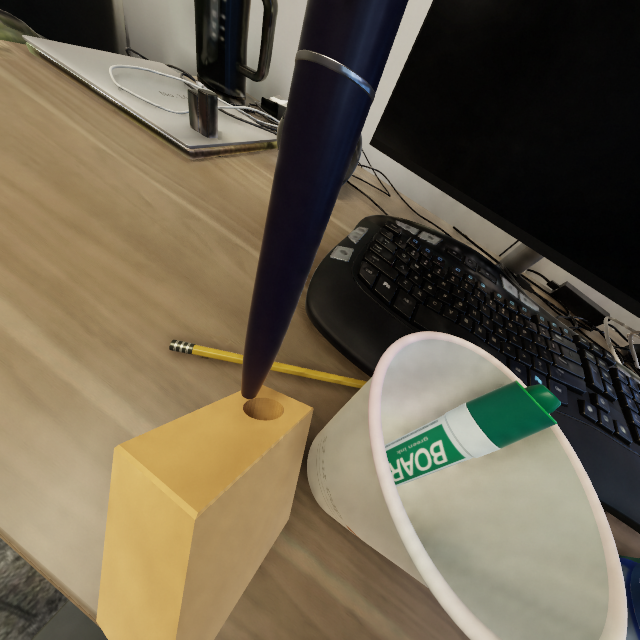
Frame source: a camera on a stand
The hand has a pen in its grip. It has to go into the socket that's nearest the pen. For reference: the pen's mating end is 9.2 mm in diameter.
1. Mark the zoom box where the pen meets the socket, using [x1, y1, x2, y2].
[140, 290, 310, 460]
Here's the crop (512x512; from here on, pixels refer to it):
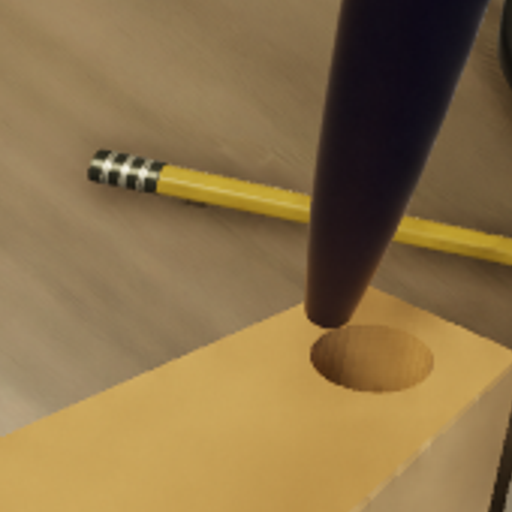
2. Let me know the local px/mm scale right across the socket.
9.0
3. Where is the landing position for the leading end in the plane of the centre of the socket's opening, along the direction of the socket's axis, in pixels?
(318, 372)
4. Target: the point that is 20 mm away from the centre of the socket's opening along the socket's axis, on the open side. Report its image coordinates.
(406, 187)
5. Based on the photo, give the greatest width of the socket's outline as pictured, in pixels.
124 px
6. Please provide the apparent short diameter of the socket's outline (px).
68 px
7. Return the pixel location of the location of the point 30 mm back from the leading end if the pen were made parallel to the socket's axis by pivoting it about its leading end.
(382, 22)
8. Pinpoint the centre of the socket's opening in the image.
(373, 355)
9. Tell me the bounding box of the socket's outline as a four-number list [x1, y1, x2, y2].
[310, 324, 434, 392]
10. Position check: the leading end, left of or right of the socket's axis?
left
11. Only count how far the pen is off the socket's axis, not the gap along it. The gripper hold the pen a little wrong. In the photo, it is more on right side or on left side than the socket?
Left side
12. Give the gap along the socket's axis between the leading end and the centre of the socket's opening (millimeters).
7.4 mm
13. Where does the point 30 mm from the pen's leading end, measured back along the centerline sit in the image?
(390, 89)
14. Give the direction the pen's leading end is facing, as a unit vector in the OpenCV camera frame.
[-0.34, 0.75, 0.57]
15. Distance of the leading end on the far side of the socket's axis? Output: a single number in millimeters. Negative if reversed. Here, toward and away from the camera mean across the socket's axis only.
-4.0
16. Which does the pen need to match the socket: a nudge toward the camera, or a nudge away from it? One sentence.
It needs a nudge away from the camera.
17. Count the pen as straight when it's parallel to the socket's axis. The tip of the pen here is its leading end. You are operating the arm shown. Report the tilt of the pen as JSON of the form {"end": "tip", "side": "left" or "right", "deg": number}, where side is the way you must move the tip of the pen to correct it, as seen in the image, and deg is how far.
{"end": "tip", "side": "right", "deg": 4}
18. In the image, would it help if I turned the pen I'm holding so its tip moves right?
Yes
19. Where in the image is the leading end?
(330, 306)
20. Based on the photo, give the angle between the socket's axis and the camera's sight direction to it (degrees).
59 degrees
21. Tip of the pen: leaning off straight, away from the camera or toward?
Away
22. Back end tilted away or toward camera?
toward
